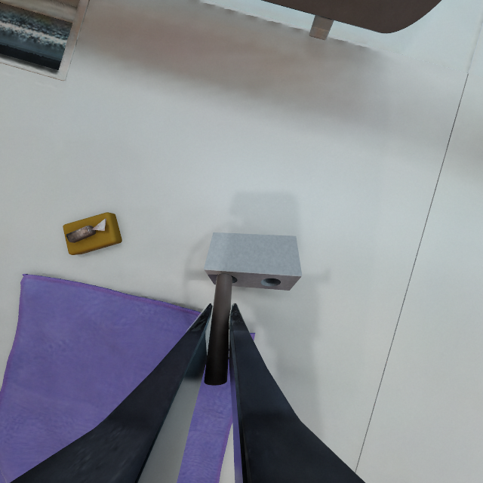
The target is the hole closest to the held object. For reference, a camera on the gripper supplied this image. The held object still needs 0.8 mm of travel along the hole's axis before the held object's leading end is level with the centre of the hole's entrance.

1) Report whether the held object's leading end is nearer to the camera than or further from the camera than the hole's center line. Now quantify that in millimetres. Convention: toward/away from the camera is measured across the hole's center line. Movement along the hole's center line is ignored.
Hard to tell from this view: probably between 12.0 mm nearer and 1.0 mm nearer. A closer look or another angle would help.

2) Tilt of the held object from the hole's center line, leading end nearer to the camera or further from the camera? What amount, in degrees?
3 degrees further

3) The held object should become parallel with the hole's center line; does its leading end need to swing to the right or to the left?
right

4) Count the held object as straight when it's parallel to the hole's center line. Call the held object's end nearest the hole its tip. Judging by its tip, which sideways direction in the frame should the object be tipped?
Right
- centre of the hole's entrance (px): (228, 279)
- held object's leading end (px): (224, 277)
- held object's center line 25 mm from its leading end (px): (221, 313)
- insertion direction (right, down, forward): [0.09, -0.82, 0.56]
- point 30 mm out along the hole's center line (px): (221, 321)
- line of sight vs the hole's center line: 72 degrees
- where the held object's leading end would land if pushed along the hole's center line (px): (224, 276)
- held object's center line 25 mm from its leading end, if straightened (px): (218, 313)
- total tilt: 5 degrees
